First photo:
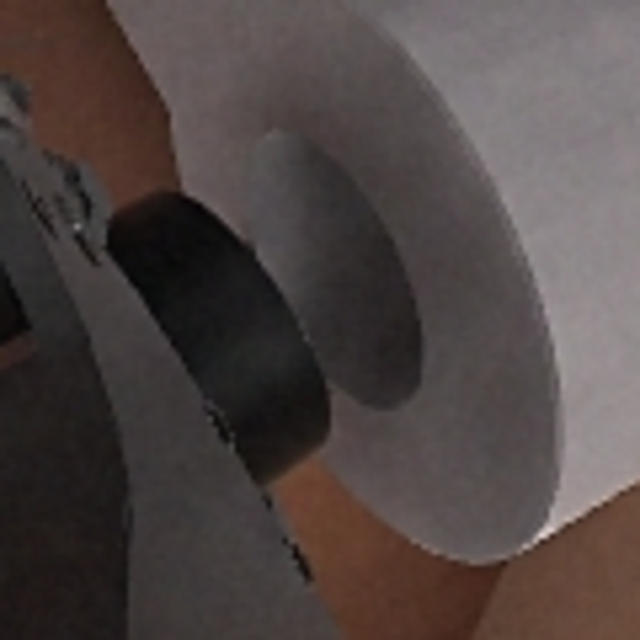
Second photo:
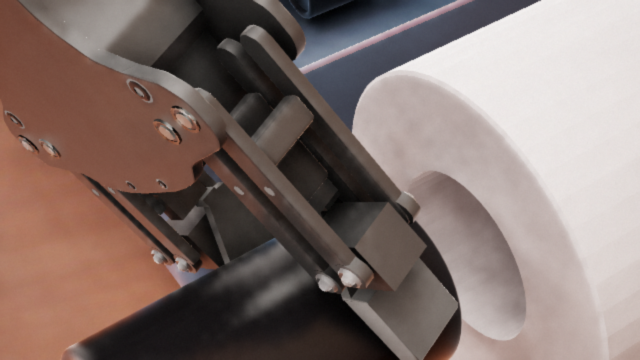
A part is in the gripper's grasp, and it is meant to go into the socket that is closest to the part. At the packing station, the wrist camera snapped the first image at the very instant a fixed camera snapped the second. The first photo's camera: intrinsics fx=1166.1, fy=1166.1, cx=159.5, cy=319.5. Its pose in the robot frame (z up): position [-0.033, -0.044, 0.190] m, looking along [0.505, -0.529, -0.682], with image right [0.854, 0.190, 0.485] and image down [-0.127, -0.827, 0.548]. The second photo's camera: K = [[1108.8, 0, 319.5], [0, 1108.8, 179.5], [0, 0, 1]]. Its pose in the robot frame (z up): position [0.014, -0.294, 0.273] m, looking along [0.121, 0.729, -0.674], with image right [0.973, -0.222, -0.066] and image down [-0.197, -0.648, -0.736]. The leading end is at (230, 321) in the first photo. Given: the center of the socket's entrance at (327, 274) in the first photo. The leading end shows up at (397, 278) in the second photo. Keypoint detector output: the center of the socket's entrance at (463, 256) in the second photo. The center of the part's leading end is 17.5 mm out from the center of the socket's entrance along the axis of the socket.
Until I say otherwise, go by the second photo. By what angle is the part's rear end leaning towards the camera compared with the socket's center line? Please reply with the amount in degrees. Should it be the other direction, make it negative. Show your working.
Leading end at (397, 278)
30 mm back along its center line: (292, 337)
If it were straight, that would be at (286, 339)
The difference has a component of 5.1 px towards the camera
At about 1.32 px/mm, that's 5.1 / 1.32 = 3.9 mm
Its rear end leans asin(3.9 / 30) = 7° that way, so its leading end points away from the camera
Answer: 7
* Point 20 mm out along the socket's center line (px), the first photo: (209, 331)
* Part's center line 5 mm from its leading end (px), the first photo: (202, 340)
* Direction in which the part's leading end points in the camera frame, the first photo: [0.80, -0.52, 0.30]
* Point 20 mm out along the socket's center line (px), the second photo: (394, 294)
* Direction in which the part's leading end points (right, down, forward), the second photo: [0.79, -0.38, 0.49]
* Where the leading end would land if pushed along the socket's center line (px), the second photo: (457, 245)
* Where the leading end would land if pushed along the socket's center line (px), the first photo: (334, 270)
